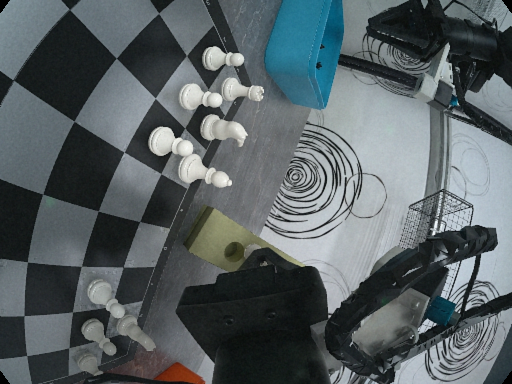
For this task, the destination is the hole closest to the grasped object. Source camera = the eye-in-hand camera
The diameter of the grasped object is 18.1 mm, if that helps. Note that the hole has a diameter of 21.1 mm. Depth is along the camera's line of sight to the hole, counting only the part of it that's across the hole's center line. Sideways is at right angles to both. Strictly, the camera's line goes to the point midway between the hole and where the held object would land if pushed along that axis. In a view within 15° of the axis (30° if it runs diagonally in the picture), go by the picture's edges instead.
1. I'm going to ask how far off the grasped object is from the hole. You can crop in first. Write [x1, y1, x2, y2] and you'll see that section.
[190, 220, 290, 320]
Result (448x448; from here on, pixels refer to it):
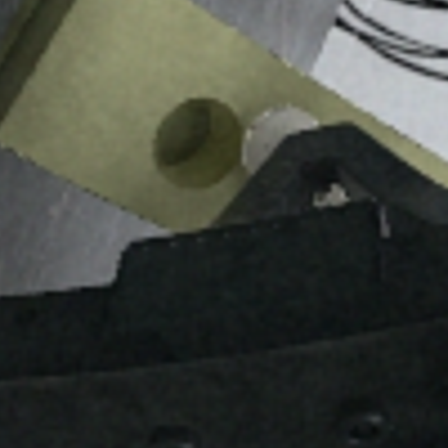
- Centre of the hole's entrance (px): [198, 144]
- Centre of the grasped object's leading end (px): [276, 142]
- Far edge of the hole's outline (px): [234, 166]
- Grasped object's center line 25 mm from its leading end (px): [337, 187]
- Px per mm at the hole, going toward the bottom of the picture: 4.6
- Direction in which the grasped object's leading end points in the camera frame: [-0.50, -0.12, 0.86]
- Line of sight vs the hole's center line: 29.5 degrees
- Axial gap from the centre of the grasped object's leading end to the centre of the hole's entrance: 0.6 cm
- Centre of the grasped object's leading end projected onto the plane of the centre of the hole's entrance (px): [262, 134]
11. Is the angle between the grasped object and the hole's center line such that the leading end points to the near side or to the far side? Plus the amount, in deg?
Near side, 3.4 degrees
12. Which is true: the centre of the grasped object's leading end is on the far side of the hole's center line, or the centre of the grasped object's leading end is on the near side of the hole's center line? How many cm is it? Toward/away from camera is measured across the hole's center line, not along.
Far side, 1.2 cm
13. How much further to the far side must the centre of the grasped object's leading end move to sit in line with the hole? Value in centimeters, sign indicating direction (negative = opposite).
-1.2
